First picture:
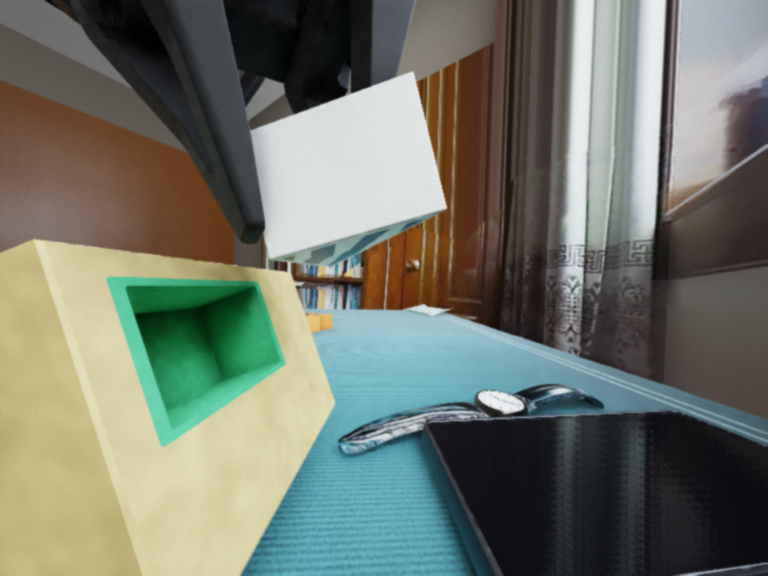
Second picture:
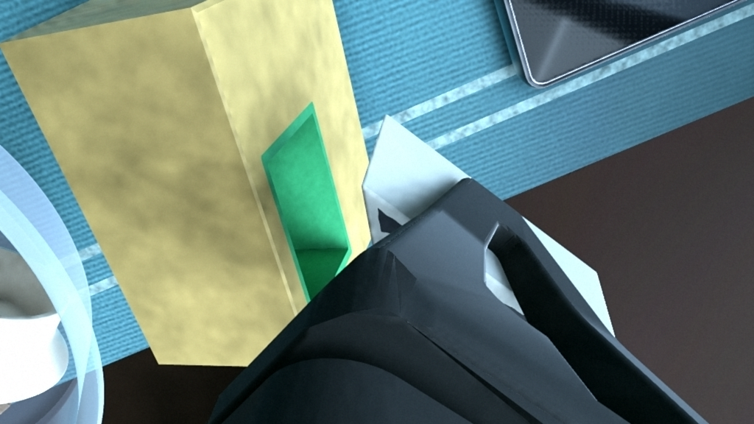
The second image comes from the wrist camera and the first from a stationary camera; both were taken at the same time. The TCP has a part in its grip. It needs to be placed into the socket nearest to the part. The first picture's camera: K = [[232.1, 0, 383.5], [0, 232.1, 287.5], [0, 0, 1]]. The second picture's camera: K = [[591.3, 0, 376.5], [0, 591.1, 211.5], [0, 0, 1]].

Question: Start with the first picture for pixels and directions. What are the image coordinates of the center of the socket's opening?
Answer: [227, 335]
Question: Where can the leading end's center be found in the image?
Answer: [296, 219]
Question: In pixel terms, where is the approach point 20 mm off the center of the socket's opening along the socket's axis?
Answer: [291, 312]
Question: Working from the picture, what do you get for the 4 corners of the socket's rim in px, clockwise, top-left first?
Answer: [124, 285], [255, 286], [281, 361], [172, 430]
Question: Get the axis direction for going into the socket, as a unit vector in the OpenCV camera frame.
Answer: [-0.94, 0.33, 0.07]
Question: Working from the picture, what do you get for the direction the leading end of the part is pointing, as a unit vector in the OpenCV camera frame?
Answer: [-0.96, 0.24, 0.12]
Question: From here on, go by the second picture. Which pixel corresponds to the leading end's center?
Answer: [389, 241]
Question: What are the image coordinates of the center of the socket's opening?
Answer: [314, 212]
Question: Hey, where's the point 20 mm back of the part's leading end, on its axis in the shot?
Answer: [496, 236]
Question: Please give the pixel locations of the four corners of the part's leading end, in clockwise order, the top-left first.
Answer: [384, 113], [409, 278], [395, 374], [360, 186]
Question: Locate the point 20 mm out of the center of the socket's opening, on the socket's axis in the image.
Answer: [391, 207]
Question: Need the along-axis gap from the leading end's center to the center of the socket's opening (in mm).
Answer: 27
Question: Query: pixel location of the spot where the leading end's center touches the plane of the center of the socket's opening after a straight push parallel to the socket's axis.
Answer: [262, 247]
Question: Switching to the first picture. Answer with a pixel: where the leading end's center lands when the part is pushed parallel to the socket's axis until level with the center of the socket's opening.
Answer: [217, 249]
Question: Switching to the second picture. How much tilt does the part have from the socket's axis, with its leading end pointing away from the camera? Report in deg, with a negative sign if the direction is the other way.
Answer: -6
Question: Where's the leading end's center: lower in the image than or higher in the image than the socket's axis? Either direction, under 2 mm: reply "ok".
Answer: Lower
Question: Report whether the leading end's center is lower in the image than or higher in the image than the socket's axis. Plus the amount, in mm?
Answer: 7 mm lower
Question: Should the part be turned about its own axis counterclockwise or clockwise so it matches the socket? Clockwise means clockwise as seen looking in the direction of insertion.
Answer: Clockwise
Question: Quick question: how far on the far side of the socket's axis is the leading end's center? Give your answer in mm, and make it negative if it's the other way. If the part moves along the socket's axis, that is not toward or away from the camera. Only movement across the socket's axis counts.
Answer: -27
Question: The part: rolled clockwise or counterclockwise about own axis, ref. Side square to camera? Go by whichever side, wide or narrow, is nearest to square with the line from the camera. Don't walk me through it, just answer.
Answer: Counterclockwise
